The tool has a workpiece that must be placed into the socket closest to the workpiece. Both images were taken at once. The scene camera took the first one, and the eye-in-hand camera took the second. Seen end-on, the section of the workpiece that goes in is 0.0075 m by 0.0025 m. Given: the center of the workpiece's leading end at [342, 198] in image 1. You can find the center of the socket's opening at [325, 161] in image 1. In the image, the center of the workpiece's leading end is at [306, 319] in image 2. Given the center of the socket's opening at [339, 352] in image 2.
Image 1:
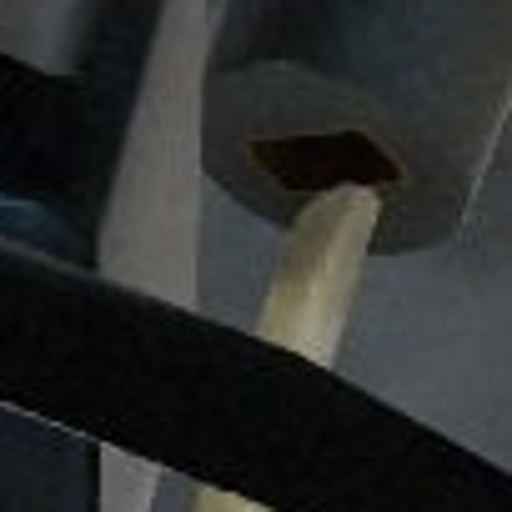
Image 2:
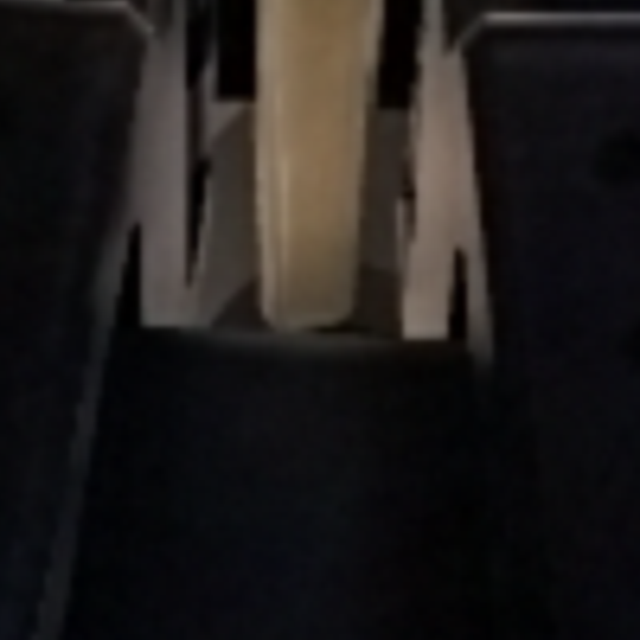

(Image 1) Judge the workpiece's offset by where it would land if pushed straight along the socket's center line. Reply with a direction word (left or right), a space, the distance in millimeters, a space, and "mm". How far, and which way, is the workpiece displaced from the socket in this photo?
right 2.1 mm

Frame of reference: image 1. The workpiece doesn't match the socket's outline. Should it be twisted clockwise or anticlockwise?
clockwise

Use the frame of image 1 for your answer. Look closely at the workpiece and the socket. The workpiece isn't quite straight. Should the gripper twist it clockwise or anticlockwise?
clockwise

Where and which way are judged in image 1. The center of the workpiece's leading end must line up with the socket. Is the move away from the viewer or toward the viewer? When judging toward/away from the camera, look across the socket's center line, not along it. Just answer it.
Away

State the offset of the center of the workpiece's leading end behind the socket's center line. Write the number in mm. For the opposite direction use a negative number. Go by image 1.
-2.2

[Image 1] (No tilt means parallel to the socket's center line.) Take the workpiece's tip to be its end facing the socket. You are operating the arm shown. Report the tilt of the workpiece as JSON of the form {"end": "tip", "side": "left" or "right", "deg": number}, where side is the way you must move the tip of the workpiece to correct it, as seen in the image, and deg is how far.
{"end": "tip", "side": "right", "deg": 3}

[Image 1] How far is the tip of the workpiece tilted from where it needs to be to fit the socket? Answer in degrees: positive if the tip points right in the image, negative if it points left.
-3°
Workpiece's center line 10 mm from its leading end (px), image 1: [304, 311]
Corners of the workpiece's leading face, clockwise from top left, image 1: [297, 204], [361, 171], [387, 191], [323, 224]
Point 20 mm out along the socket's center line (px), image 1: [230, 390]
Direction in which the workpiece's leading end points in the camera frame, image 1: [0.25, -0.76, 0.61]
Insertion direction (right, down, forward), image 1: [0.31, -0.76, 0.57]
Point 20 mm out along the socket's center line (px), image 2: [368, 175]
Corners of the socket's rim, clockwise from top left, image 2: [275, 319], [406, 333], [404, 385], [270, 372]
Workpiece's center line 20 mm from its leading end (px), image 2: [314, 135]
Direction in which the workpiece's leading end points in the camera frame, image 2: [0.00, 0.83, 0.56]
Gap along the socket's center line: 3.6 mm
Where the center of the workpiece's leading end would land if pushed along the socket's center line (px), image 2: [302, 349]
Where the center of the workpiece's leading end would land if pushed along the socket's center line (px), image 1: [359, 157]

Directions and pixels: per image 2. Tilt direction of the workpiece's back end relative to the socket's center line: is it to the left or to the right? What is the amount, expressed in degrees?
4° left

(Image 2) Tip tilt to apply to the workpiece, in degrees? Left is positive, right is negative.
+4°
